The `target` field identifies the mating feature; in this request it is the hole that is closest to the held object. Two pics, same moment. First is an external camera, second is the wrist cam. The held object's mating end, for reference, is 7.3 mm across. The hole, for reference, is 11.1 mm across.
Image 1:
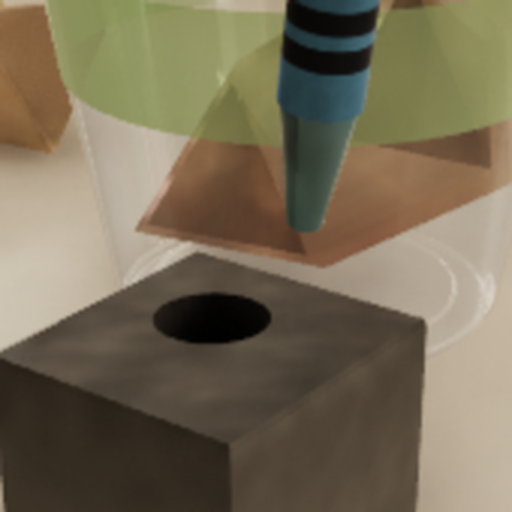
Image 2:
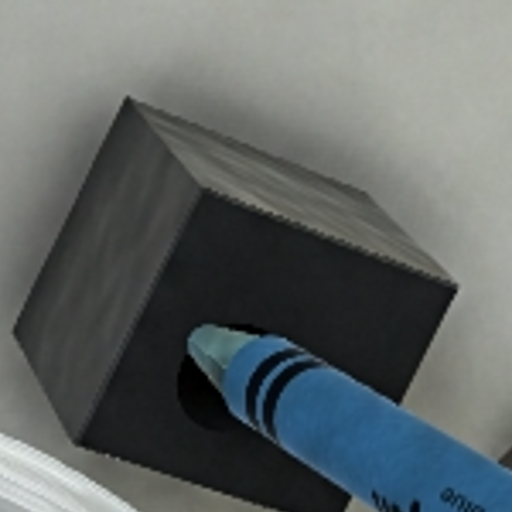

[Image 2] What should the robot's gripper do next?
Tilt the held object's tail end 8.1° to the left and 7.1° toward the bottom of the picture, pivoting on its leading end. Move the held object 5.1 mm to the right and 7.9 mm toward the bottom of the picture. Then guide it straight in.
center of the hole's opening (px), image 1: x=211, y=317
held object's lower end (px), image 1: x=304, y=226
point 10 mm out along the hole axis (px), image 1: x=209, y=217
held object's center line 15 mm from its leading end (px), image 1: x=323, y=77
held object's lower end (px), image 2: x=203, y=341
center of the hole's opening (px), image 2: x=232, y=378
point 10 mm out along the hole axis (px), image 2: x=265, y=423
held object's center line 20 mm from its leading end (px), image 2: x=302, y=404
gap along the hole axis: 7.5 mm
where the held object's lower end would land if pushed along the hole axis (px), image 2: x=180, y=309
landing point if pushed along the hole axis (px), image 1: x=303, y=300
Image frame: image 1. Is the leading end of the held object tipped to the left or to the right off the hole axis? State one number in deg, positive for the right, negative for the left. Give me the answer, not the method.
-5.7
